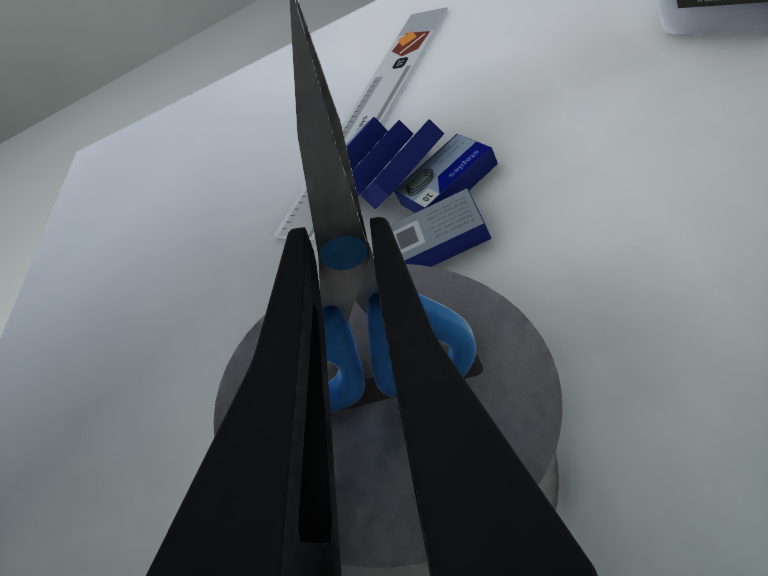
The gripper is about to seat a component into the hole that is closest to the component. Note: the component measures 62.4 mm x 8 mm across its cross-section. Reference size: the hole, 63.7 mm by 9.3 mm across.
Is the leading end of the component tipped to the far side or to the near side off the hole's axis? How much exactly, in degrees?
Far side, 7°
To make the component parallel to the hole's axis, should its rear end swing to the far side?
Yes
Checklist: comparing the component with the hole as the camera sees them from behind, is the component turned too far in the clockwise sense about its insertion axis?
Yes
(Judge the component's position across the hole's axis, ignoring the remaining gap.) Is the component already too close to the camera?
Yes
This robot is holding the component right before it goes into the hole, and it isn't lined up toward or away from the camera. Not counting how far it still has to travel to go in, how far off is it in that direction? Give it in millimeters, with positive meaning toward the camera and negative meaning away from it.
+3.4 mm
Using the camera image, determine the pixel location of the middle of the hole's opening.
(384, 386)
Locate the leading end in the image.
(373, 395)
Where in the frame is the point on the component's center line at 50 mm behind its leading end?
(354, 306)
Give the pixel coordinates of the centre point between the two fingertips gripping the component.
(340, 234)
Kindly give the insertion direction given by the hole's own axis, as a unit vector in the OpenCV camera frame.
[0.09, 0.67, 0.74]
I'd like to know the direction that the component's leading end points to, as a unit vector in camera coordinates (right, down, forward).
[0.08, 0.57, 0.81]
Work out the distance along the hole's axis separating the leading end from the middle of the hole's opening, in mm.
1.5 mm
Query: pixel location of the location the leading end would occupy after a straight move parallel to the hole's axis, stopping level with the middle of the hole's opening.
(373, 397)
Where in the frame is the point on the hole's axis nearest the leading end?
(383, 384)
